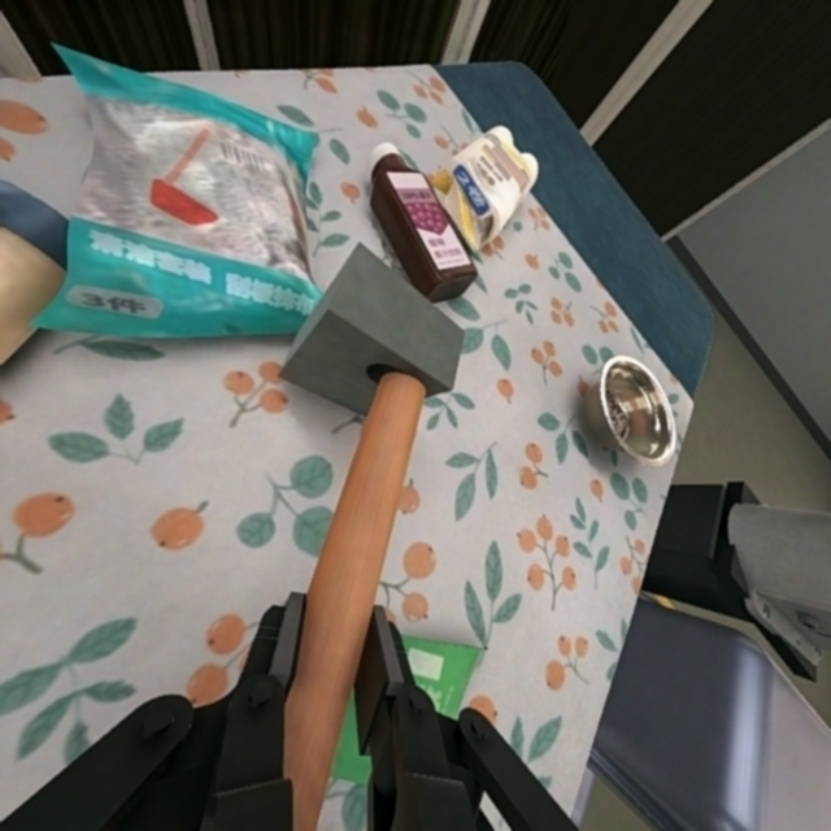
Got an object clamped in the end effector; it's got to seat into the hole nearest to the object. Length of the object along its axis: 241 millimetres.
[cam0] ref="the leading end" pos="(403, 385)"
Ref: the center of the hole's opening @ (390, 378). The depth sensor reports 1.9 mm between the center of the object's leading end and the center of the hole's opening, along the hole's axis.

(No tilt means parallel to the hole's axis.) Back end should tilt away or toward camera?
away

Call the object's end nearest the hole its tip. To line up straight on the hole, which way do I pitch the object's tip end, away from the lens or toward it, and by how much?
Toward the lens, 2°

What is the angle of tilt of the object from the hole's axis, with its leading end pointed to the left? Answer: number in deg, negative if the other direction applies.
-1
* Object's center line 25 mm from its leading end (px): (391, 425)
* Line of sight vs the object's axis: 62°
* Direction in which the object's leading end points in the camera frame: [0.23, -0.89, 0.39]
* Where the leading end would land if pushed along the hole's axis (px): (404, 382)
